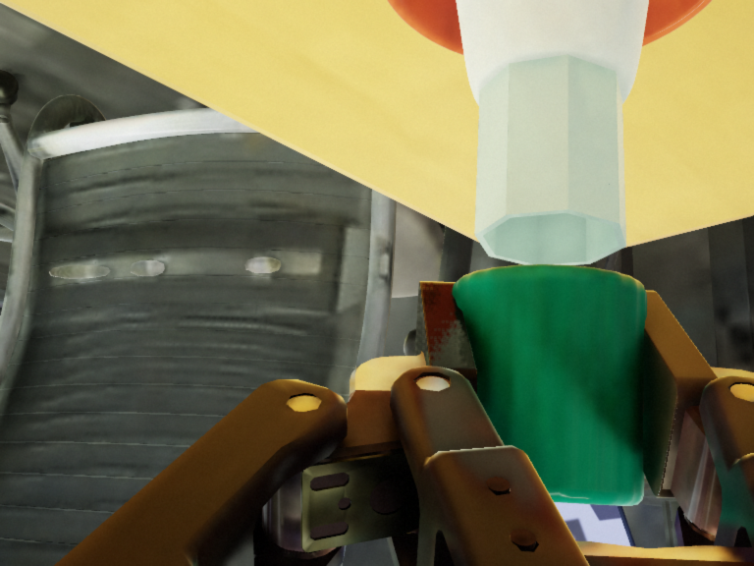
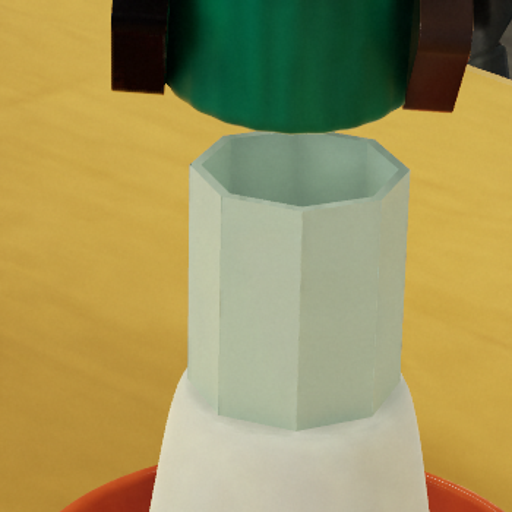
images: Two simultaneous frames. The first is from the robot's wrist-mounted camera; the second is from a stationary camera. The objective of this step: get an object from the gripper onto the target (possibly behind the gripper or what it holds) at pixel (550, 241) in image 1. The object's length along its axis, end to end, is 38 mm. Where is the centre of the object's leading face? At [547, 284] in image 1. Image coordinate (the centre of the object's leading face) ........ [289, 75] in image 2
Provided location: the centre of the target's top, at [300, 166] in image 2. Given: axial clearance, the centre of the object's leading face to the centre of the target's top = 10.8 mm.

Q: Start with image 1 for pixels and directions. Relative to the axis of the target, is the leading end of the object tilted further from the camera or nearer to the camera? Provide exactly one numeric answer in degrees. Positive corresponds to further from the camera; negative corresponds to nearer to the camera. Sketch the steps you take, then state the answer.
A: If it were straight, the object would be seen about 70° from end-on
It's seen about 77° from end-on
Its tail end leans 77 - 70 = 7° further from the camera, so its leading end points nearer to the camera
Answer: -7
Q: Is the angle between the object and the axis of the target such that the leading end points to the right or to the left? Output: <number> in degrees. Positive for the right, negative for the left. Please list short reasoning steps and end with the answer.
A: Leading end at [547, 284]
30 mm back along its center line: [544, 451]
If it were straight, that would be at [548, 449]
The difference has a component of 3.5 px to the left
At about 5.88 px/mm, that's 3.5 / 5.88 = 0.6 mm
Its tail end leans asin(0.6 / 30) = 1° that way, so its leading end points to the right
Answer: 1
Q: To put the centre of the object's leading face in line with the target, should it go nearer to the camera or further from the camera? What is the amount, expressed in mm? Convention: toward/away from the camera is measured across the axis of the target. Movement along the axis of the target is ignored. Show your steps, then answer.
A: Image 1: leading end at [547, 284], target at [550, 241]
Image 2: leading end at [289, 75], target at [300, 166]
Let g be the gap along the axis, d the offset away from image 1's camera, and s the offset to the right in image 1
s ≈ -0.5 mm
In image 1 it looks 7.8 mm out along the axis: 0.92 g + 0.39 d = 7.8
In image 2 it looks 12.0 mm out along the axis: 0.92 g - 0.38 d + 0.09 s = 12.0
Solving: g = 10.8 mm, d = -5.5 mm
Answer: 5.5 mm further
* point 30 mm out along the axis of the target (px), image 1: [550, 394]
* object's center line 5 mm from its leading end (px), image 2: [291, 42]
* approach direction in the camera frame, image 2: [-0.08, 0.90, 0.43]
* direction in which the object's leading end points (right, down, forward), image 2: [-0.10, 0.83, 0.55]
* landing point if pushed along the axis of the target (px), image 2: [287, 150]
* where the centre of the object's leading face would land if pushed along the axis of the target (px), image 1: [547, 229]
